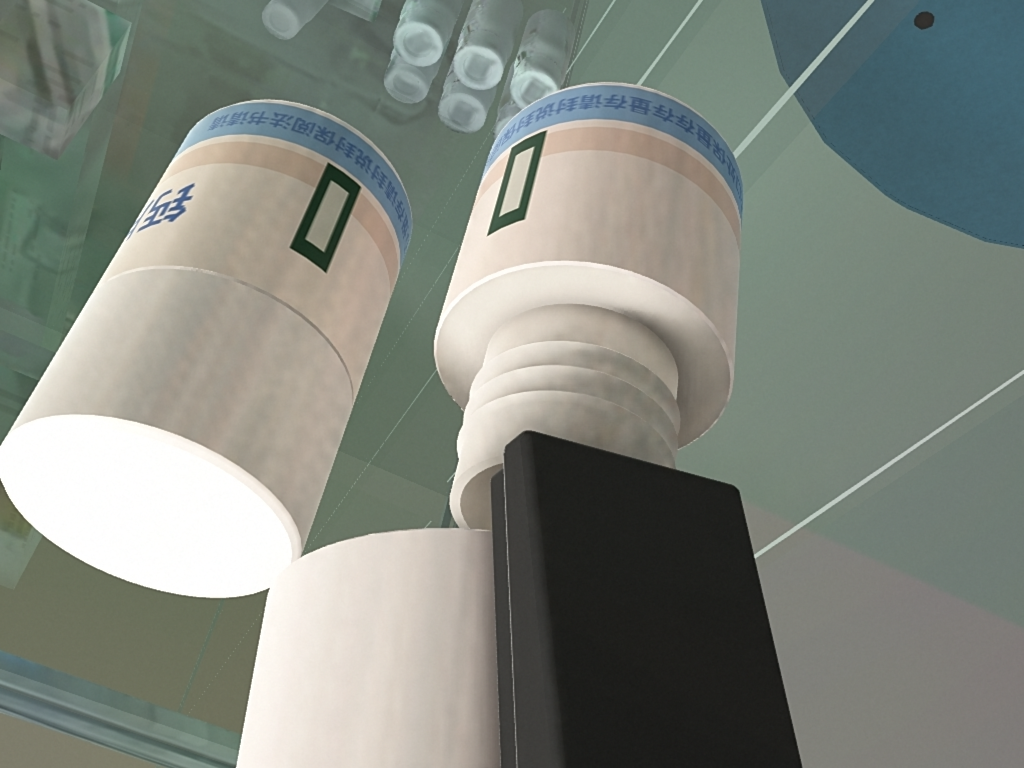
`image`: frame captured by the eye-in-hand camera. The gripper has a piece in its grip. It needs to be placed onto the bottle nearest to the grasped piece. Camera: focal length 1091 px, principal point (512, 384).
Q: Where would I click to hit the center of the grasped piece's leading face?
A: (469, 619)
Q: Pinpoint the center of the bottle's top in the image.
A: (555, 518)
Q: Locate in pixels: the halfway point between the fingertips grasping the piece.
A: (485, 571)
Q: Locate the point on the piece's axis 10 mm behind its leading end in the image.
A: (462, 717)
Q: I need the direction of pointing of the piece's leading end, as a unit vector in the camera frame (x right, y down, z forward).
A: [0.04, -0.82, 0.57]
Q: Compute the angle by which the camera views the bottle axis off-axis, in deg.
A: 56.5°
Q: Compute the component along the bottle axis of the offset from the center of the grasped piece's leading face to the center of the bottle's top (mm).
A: 20.7 mm
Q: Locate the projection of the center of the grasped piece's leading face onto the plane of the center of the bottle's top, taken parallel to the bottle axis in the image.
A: (504, 457)
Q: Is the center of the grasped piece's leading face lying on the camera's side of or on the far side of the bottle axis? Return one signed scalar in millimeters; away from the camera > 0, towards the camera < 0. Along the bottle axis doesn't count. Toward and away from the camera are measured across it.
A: -10.2
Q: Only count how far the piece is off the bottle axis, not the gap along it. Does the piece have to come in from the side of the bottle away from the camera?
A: No
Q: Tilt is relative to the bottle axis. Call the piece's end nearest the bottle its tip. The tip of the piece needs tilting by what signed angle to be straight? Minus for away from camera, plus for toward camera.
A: -5.0°
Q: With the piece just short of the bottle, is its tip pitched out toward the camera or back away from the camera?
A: Out toward the camera
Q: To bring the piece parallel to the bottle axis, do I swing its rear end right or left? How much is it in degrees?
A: left, 7.9°
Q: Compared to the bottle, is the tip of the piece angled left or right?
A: Left.
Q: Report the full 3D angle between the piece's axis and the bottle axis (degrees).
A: 9.3°
